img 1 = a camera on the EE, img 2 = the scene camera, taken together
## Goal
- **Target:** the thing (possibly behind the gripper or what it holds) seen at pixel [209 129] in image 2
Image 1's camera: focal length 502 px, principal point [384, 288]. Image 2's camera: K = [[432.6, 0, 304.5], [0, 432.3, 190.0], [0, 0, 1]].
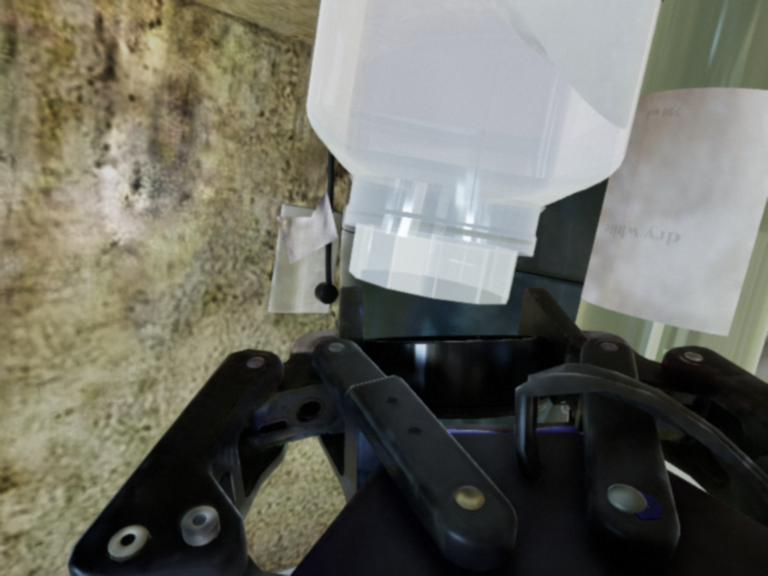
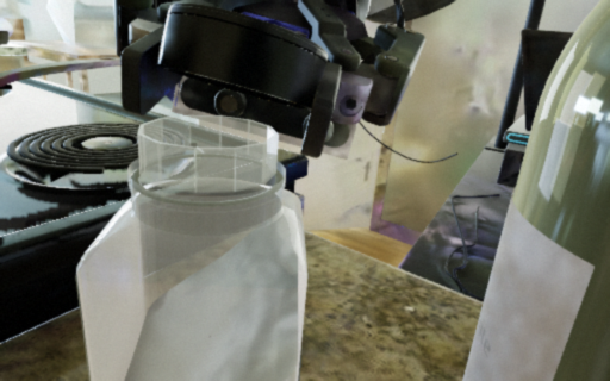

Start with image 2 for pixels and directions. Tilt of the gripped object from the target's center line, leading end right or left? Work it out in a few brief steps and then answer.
Leading end at [238, 89]
10 mm back along its center line: [245, 61]
If it were straight, that would be at [238, 59]
The difference has a component of 6.5 px right
At about 2.95 px/mm, that's 6.5 / 2.95 = 2.2 mm
Its rear end leans asin(2.2 / 10) = 13° that way, so its leading end points left
Answer: Left
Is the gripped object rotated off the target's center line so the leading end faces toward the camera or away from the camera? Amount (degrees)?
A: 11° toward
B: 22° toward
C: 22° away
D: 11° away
A
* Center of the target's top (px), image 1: [428, 284]
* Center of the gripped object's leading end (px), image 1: [451, 337]
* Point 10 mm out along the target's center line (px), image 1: [422, 316]
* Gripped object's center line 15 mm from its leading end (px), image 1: [452, 387]
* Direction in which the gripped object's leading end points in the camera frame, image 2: [-0.26, 0.96, 0.14]
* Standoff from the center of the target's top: 14.7 mm
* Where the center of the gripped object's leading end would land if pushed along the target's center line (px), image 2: [237, 130]
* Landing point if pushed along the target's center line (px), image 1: [460, 291]
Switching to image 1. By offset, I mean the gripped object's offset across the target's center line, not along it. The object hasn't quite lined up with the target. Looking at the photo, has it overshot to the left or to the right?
It has overshot to the right.
